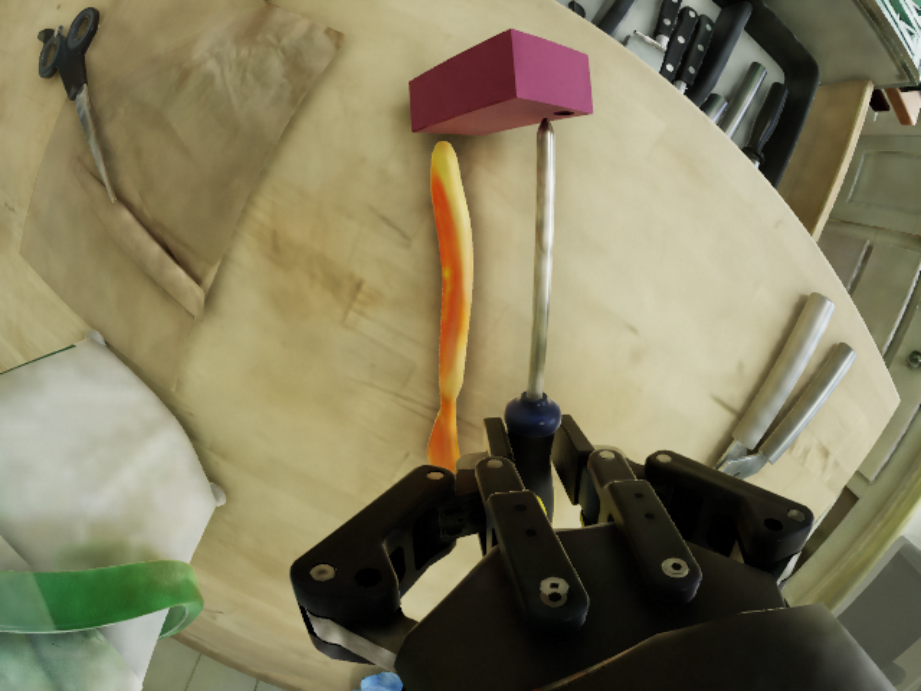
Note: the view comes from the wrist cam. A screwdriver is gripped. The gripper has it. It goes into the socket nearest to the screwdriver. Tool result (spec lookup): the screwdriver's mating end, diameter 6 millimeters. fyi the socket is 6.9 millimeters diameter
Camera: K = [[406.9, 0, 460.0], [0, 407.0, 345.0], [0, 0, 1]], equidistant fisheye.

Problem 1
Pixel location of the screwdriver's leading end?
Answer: [545, 118]

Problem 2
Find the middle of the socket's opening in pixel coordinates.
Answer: [563, 113]

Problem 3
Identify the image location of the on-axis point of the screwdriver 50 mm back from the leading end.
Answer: [543, 267]

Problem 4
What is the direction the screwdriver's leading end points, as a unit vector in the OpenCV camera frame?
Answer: [-0.01, -0.94, -0.35]

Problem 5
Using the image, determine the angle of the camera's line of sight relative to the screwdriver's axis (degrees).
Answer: 78.3°

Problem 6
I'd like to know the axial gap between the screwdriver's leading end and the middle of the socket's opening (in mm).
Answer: 1.6 mm

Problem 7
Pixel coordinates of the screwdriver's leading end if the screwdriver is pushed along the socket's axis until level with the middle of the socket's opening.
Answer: [545, 113]

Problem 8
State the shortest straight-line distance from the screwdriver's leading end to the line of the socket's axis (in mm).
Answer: 6.0 mm
